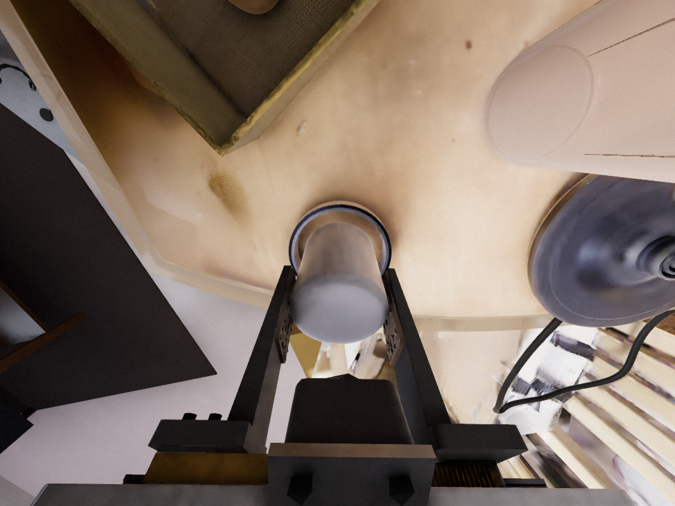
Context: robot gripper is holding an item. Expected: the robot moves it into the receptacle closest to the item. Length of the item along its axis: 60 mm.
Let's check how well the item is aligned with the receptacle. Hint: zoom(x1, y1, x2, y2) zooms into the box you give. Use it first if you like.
zoom(220, 100, 450, 330)
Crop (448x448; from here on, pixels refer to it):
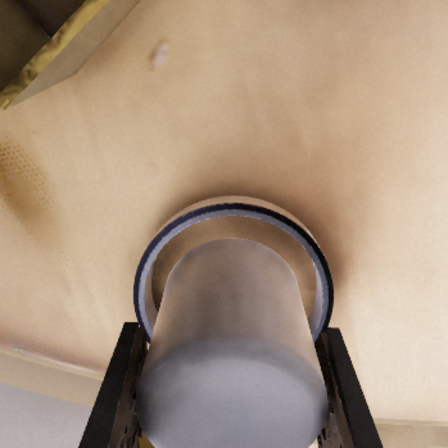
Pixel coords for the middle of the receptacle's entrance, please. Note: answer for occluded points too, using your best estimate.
(232, 303)
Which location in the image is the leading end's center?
(231, 296)
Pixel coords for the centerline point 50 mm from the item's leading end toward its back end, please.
(231, 393)
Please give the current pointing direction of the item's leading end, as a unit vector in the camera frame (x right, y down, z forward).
[0.01, -0.55, 0.84]
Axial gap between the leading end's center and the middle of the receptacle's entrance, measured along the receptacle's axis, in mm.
7.3 mm
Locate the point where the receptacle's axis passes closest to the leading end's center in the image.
(232, 311)
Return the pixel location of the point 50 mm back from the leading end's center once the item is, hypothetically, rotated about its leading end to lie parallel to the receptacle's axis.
(228, 368)
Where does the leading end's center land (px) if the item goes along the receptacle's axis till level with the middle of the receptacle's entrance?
(232, 289)
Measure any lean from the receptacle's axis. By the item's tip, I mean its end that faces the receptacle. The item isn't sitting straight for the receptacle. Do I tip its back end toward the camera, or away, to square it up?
Toward
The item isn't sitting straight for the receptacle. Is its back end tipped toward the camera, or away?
Away
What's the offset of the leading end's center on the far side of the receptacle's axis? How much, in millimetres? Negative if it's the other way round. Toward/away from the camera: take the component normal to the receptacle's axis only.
-6.0
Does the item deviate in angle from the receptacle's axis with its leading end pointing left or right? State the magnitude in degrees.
Left, 1 deg
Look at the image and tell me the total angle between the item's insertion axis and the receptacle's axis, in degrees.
10 deg
